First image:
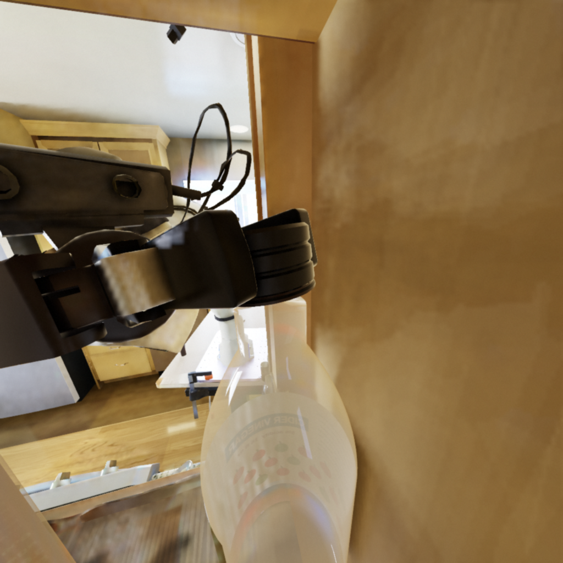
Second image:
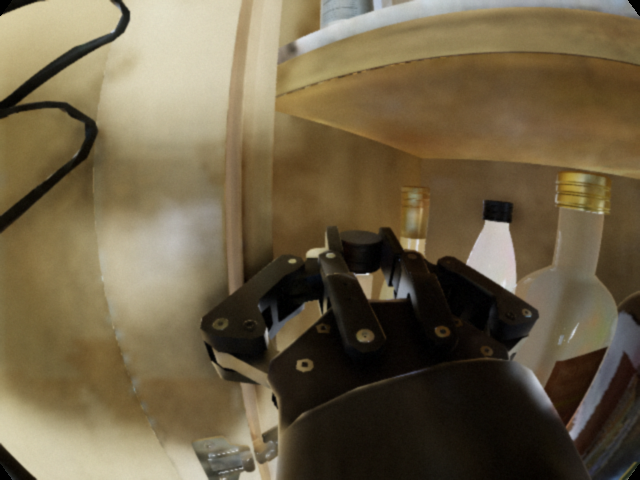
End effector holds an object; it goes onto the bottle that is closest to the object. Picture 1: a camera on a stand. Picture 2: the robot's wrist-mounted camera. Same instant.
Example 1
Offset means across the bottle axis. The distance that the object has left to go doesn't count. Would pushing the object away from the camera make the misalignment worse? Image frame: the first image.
No

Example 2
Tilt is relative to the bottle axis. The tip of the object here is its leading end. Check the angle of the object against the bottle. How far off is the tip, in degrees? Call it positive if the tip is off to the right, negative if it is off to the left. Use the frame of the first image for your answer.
+6°

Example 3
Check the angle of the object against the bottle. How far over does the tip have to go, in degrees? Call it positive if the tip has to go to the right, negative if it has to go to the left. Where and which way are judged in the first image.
-6°

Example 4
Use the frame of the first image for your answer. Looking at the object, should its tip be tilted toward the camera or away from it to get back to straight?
away

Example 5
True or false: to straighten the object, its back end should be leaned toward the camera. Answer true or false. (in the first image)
true

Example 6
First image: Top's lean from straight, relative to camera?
5° away from the camera.
